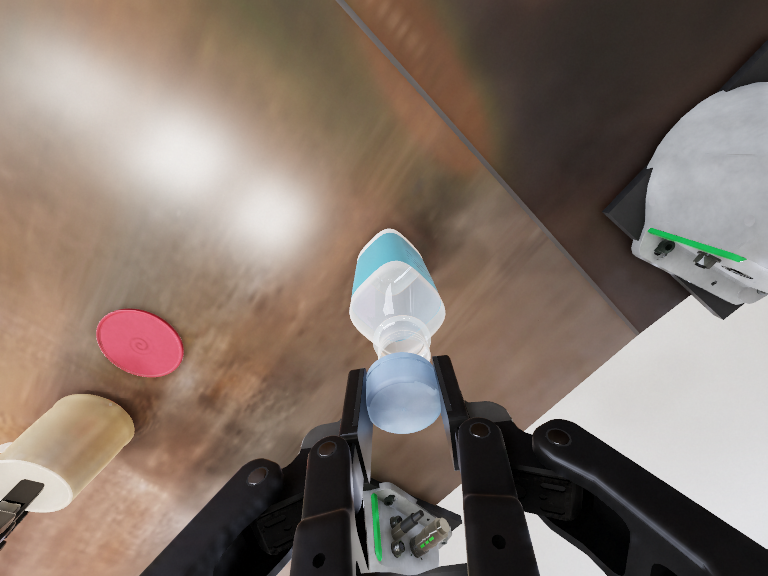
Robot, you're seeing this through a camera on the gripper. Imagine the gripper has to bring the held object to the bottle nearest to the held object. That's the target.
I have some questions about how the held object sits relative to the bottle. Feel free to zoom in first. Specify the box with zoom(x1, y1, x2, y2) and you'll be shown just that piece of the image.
zoom(340, 280, 500, 440)
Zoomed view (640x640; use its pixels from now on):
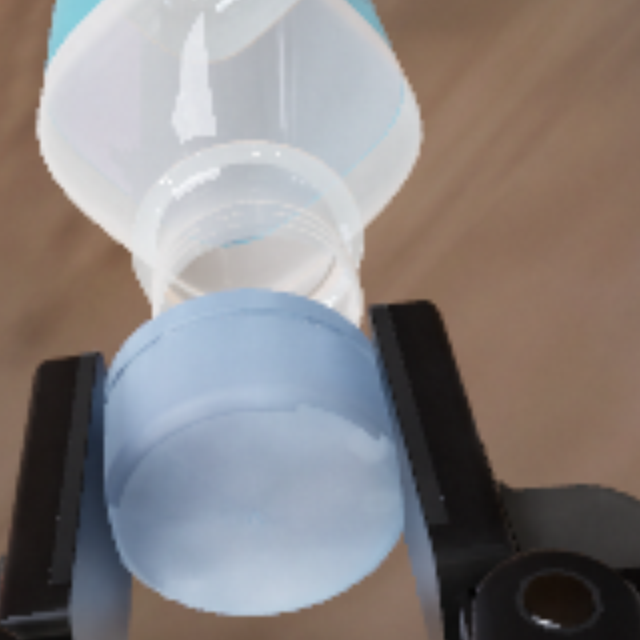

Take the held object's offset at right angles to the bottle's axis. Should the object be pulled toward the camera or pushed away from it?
pushed

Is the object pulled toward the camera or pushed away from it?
pulled

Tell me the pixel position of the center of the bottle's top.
(258, 317)

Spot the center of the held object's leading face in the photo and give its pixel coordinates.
(244, 400)

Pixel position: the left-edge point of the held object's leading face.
(103, 417)

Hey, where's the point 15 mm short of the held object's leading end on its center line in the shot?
(256, 509)

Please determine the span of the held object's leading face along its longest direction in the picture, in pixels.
286 px

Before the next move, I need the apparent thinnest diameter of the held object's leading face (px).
217 px

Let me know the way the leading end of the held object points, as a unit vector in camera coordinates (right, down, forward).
[-0.03, -0.44, 0.90]

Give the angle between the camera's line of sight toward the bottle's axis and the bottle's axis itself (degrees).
37°

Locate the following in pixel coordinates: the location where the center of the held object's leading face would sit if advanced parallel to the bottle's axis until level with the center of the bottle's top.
(230, 280)

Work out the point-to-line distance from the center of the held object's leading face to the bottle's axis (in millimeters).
6.8 mm
